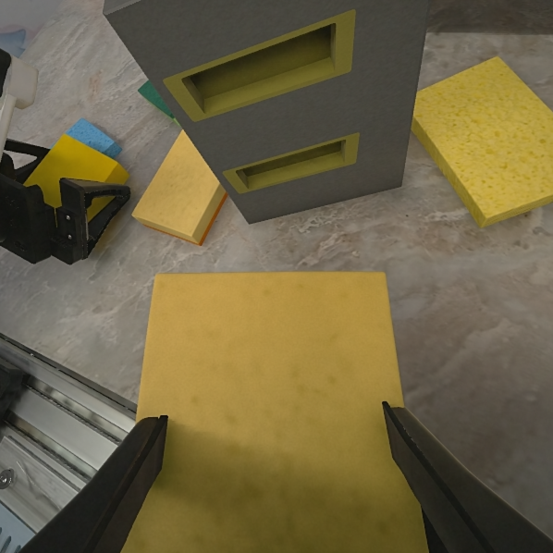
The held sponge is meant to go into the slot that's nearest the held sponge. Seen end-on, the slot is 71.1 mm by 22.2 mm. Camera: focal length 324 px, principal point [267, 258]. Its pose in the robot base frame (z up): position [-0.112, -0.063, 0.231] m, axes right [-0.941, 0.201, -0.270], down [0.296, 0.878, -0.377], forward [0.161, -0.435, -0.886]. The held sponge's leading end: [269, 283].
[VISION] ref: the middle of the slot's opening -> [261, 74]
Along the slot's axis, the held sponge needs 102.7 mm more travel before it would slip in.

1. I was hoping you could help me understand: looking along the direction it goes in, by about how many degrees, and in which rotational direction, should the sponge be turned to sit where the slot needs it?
16° counterclockwise
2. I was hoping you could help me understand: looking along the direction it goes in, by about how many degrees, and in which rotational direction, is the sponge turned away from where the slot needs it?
16° clockwise
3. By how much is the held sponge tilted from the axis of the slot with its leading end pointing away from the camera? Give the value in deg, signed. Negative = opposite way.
1
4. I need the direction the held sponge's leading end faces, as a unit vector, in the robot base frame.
[-0.19, -0.98, -0.04]
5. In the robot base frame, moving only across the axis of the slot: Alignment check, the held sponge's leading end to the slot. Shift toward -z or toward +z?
-z
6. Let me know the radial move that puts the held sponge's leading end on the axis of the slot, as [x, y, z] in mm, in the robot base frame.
[-7.5, 0.7, -1.9]
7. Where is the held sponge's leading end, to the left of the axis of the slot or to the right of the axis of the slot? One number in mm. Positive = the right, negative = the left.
-7.8
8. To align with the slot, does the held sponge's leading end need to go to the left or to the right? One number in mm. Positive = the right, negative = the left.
7.8
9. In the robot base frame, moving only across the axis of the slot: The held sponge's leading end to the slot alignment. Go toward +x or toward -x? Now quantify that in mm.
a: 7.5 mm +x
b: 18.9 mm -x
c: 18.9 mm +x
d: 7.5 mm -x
d
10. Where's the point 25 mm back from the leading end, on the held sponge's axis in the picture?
[271, 361]
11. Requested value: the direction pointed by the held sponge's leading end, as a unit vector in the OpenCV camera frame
[-0.01, -0.90, 0.43]
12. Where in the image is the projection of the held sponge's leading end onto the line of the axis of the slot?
[293, 280]
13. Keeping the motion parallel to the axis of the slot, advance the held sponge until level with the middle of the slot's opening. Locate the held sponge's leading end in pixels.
[244, 76]
